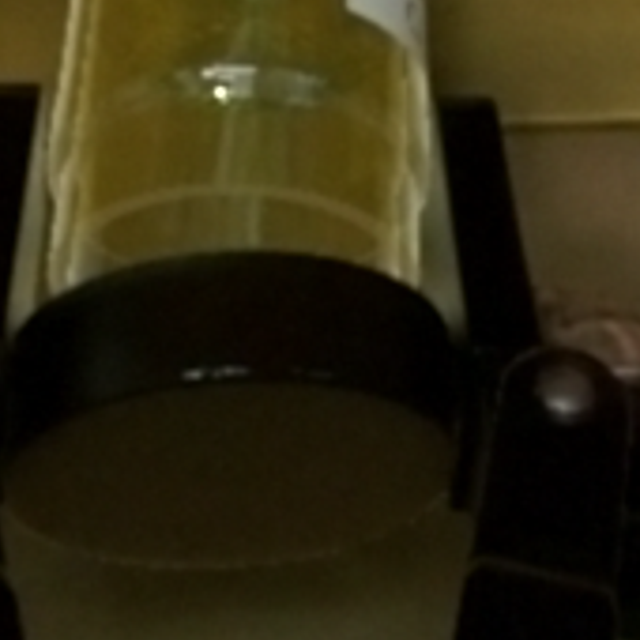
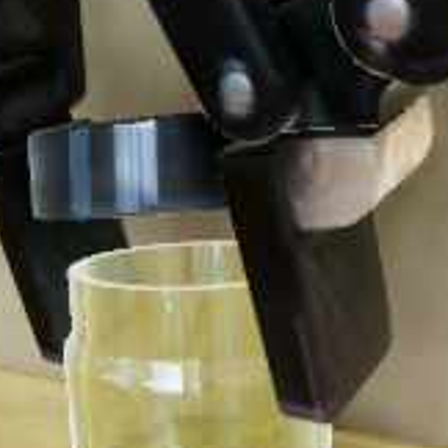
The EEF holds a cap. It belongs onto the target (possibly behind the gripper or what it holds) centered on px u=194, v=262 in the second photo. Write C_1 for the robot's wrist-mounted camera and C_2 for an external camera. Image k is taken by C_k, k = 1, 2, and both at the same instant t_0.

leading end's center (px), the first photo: (230, 358)
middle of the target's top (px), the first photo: (234, 283)
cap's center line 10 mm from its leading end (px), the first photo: (231, 461)
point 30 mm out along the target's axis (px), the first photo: (219, 590)
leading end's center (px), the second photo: (182, 204)
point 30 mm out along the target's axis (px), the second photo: (186, 64)
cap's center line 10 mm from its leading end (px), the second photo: (177, 136)
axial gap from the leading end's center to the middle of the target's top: 9 mm
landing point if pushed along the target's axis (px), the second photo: (185, 264)
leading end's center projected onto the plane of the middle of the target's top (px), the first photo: (234, 273)

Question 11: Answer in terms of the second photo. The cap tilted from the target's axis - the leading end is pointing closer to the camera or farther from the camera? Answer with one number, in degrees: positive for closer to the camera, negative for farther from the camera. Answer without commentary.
3

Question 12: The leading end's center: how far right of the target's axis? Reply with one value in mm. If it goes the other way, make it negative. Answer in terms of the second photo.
-1

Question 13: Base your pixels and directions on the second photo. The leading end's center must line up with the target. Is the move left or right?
right

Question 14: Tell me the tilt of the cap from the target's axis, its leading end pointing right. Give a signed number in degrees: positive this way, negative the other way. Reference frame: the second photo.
2

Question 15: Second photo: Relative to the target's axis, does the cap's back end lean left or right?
left
